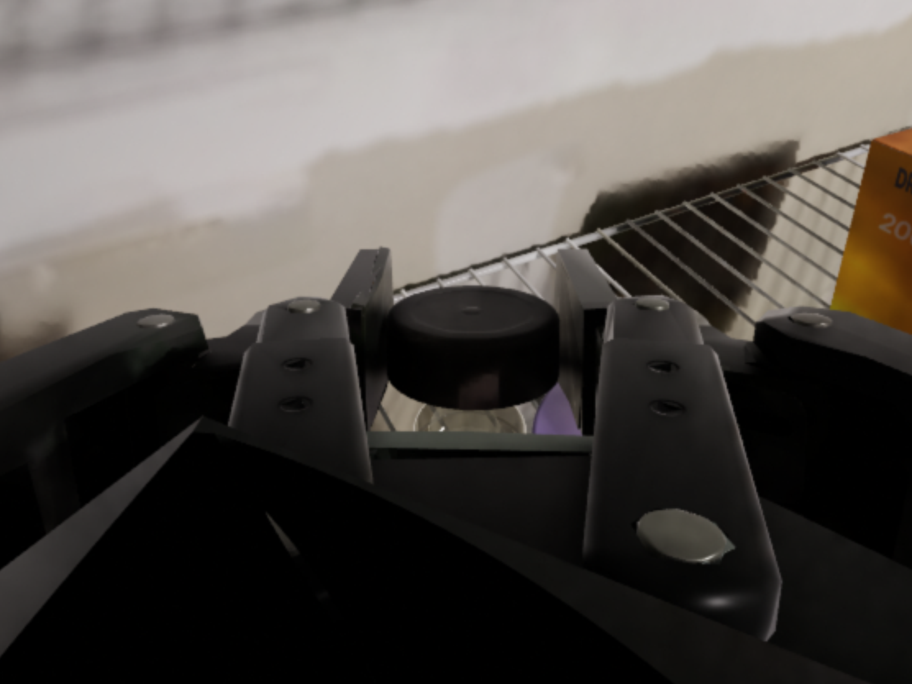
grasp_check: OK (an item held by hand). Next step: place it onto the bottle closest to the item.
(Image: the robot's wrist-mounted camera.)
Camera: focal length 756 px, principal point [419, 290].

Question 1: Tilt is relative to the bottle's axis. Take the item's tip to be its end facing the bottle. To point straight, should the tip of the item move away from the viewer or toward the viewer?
away
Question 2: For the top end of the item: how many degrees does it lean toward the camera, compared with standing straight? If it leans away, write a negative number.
-21.6°
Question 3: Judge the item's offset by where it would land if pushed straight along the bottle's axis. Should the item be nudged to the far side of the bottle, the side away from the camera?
Yes
